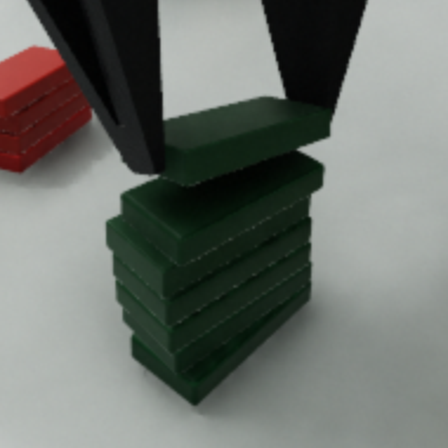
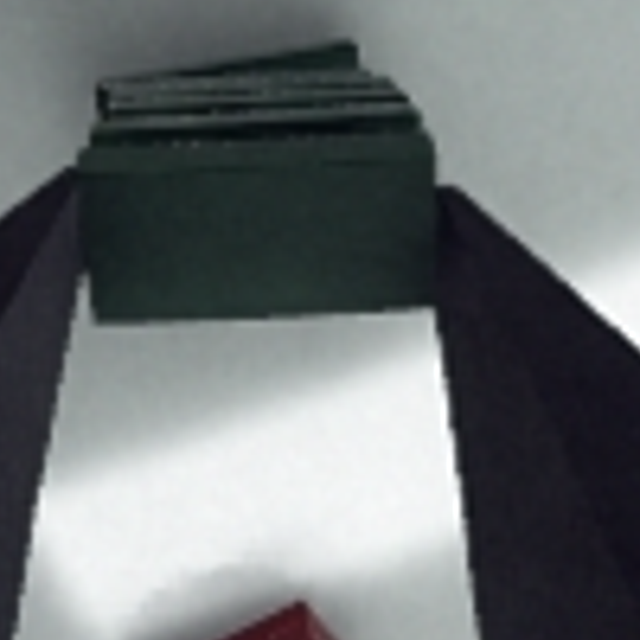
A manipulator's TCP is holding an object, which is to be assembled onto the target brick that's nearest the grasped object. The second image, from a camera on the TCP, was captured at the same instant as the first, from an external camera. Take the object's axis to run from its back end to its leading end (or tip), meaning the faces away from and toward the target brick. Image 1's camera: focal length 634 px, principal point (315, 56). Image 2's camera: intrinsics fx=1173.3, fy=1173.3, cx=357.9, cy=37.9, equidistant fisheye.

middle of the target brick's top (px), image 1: (229, 176)
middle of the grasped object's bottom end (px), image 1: (233, 149)
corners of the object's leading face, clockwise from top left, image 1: (120, 163), (266, 121), (331, 137), (187, 187)
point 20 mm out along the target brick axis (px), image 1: (232, 95)
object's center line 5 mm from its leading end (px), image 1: (232, 127)
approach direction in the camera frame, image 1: [-0.08, 0.92, 0.37]
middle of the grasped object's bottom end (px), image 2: (259, 216)
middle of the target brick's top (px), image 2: (258, 203)
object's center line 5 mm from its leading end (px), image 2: (258, 237)
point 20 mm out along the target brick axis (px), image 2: (273, 256)
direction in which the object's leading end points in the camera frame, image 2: [-0.06, -0.36, 0.93]
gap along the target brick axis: 7.1 mm
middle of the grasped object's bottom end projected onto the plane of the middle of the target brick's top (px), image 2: (254, 200)
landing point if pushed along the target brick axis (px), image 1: (231, 177)

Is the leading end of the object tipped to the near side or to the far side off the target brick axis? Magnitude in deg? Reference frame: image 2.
10 degrees to the near side

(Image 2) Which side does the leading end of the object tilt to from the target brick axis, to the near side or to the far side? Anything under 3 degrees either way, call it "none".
near side

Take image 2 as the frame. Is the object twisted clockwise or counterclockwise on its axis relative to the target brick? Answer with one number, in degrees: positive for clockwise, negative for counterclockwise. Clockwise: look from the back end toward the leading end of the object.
-1

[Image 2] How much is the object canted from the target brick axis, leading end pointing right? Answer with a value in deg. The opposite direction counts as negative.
+9

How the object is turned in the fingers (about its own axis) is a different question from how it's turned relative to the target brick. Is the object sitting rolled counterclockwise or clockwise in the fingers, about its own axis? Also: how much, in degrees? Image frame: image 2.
6 degrees counterclockwise

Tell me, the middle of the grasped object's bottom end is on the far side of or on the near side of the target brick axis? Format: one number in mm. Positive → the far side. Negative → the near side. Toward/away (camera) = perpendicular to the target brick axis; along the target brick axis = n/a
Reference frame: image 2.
-0.6

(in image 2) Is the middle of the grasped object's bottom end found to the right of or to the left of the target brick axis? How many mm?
0.3 mm left

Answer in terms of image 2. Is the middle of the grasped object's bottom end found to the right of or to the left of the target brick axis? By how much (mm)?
0.3 mm left

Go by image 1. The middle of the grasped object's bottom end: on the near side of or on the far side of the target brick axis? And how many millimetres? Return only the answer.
0.1 mm to the near side
